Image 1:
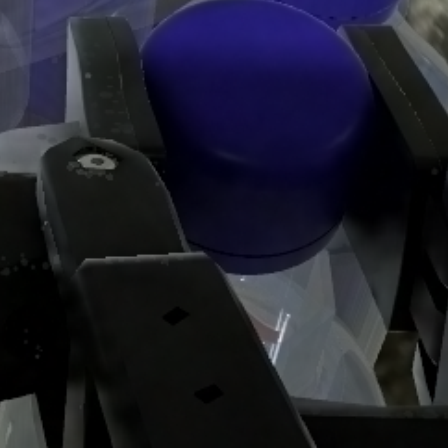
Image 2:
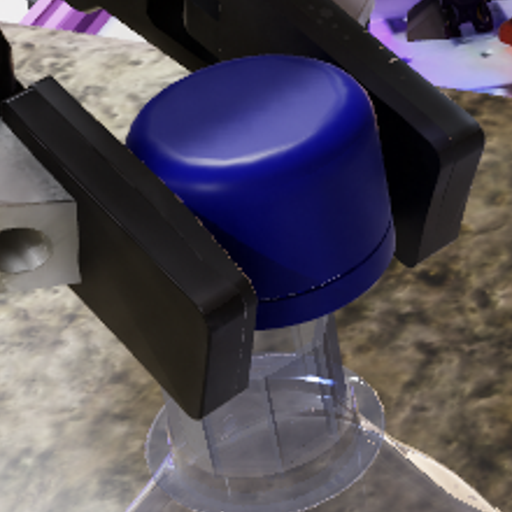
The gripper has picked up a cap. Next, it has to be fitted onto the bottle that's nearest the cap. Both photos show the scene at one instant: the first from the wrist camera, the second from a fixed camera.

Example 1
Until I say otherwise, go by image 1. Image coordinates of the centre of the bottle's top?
x=247, y=273

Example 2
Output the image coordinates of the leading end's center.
x=231, y=178

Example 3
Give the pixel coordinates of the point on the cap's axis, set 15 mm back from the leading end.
x=250, y=101

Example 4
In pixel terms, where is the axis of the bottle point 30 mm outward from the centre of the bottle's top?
x=286, y=120

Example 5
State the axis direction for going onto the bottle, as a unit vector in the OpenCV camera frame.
[-0.04, 0.76, 0.65]

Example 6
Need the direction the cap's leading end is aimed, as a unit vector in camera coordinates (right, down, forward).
[-0.06, 0.74, 0.67]

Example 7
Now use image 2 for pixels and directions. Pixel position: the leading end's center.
x=276, y=257

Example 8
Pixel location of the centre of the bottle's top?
x=240, y=323

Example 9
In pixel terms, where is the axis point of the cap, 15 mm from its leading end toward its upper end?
x=252, y=150

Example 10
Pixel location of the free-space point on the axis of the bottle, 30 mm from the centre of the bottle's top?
x=195, y=117

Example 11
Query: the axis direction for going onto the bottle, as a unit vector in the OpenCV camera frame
[0.12, 0.71, 0.69]

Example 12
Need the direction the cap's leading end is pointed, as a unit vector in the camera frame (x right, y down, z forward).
[0.15, 0.71, 0.68]

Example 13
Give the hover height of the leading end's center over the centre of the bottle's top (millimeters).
11.4 mm

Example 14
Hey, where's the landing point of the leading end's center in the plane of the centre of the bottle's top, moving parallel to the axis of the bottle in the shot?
x=291, y=331

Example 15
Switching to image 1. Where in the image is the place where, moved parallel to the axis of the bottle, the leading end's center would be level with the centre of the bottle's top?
x=219, y=232

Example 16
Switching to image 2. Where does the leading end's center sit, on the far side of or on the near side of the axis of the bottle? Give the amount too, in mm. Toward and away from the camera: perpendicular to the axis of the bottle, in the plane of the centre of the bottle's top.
near side, 3.8 mm

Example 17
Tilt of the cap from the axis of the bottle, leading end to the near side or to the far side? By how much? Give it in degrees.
near side, 1°

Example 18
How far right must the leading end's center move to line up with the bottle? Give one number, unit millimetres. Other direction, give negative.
-6.0

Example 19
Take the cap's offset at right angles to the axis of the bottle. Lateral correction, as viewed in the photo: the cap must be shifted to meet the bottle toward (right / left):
Left

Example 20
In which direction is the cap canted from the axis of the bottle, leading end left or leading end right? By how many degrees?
right, 1°

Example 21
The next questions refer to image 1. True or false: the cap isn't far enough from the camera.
False
